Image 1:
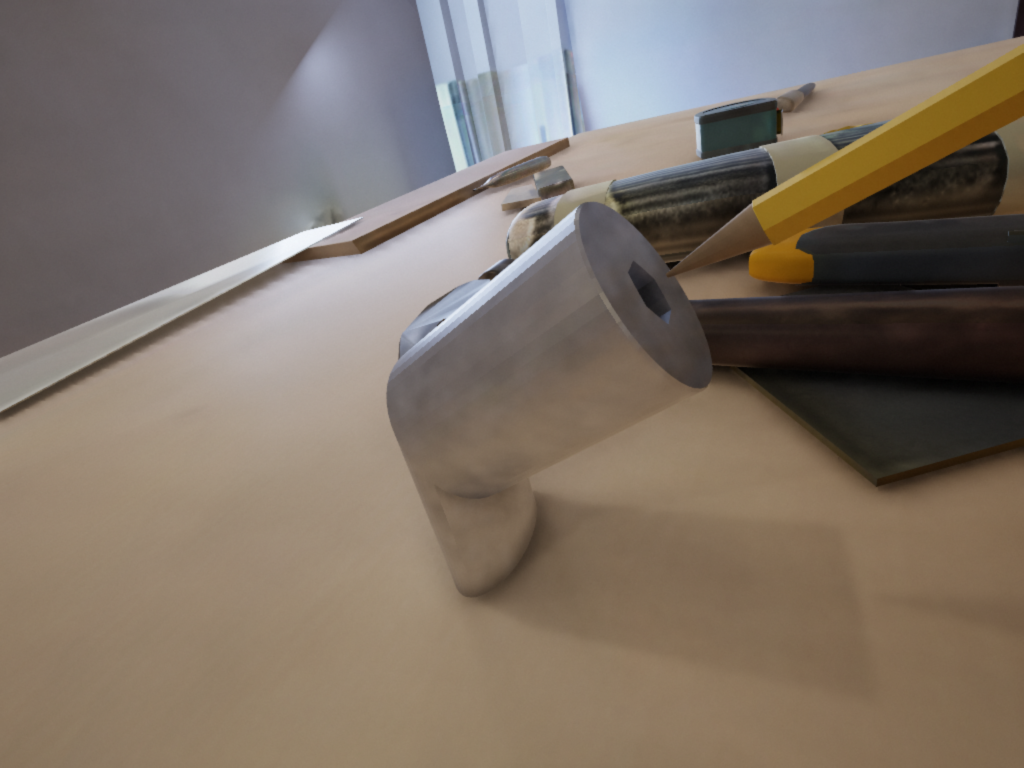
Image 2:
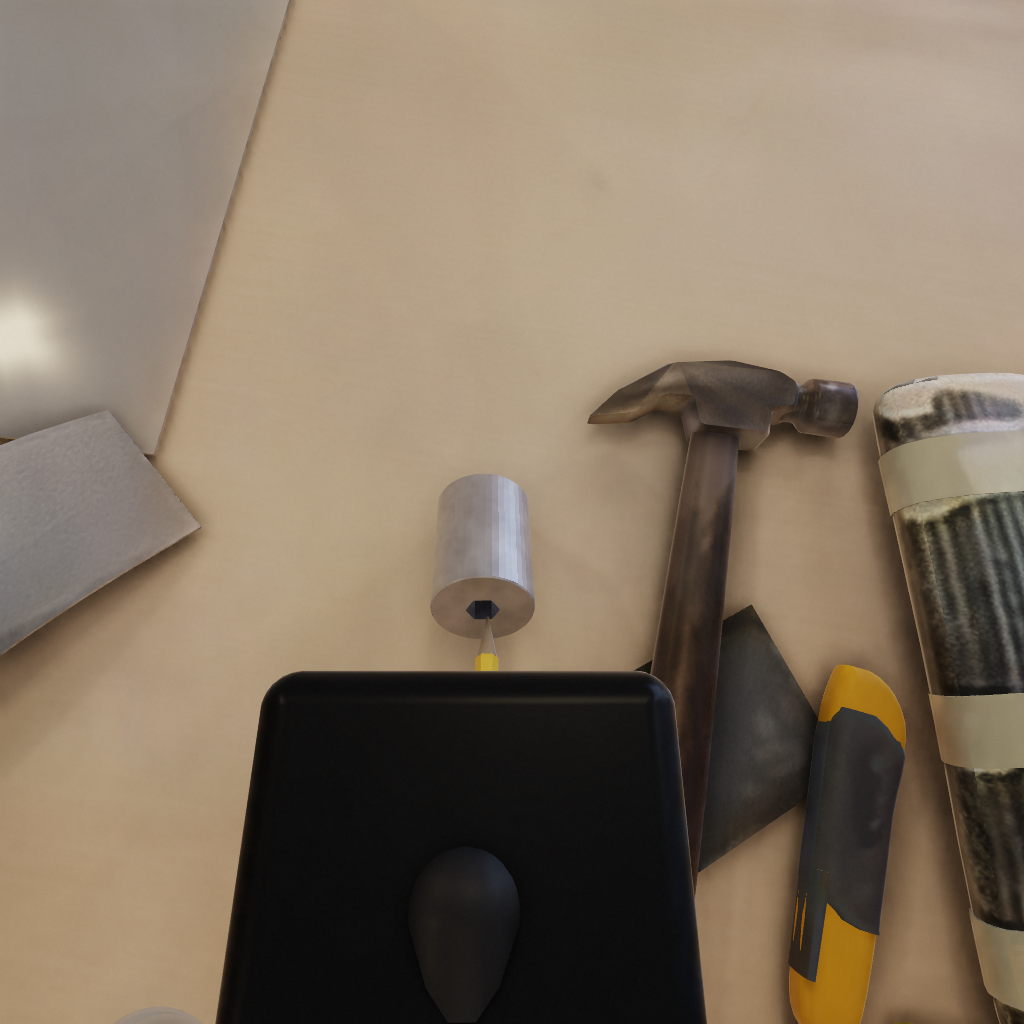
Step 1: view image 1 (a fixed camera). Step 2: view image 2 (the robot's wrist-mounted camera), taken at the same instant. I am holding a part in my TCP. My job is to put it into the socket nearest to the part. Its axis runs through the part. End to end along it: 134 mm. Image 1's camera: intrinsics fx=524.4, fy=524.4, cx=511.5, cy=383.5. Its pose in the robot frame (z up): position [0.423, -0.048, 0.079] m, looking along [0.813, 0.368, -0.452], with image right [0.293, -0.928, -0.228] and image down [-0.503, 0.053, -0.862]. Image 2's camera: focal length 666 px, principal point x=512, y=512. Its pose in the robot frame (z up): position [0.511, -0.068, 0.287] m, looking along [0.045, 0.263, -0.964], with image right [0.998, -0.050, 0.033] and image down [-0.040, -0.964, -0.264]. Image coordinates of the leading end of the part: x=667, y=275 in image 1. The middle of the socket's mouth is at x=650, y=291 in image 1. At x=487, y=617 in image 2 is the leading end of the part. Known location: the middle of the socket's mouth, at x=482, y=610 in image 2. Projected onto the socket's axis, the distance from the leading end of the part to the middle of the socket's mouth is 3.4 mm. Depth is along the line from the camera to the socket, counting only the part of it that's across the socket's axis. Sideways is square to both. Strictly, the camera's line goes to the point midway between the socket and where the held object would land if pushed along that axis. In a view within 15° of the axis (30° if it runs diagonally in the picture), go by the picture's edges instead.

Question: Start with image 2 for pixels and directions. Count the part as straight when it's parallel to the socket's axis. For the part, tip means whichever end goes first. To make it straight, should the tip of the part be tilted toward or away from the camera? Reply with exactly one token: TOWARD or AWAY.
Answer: AWAY

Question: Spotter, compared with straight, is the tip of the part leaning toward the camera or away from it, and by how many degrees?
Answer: Toward the camera, 5°

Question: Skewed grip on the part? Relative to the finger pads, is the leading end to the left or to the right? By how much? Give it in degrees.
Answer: 0°

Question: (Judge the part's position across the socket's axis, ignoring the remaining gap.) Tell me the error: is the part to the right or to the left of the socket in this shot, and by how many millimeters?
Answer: To the right, 2 millimeters

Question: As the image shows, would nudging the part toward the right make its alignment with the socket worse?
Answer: Yes

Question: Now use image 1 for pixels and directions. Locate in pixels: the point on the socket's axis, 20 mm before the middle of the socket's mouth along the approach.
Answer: x=763, y=217

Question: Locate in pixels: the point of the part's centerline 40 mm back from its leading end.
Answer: x=953, y=118

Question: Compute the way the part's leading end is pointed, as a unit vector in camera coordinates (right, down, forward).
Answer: [-0.74, 0.38, 0.56]

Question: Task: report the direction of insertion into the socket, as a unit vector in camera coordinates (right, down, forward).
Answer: [-0.69, 0.45, 0.57]

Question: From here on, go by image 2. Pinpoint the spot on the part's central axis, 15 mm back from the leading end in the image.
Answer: x=486, y=655

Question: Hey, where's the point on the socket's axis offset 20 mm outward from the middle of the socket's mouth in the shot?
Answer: x=482, y=658

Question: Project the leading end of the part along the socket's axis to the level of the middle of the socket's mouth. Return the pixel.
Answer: x=487, y=609

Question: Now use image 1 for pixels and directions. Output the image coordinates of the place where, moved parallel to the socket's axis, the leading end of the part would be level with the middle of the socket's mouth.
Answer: x=650, y=286
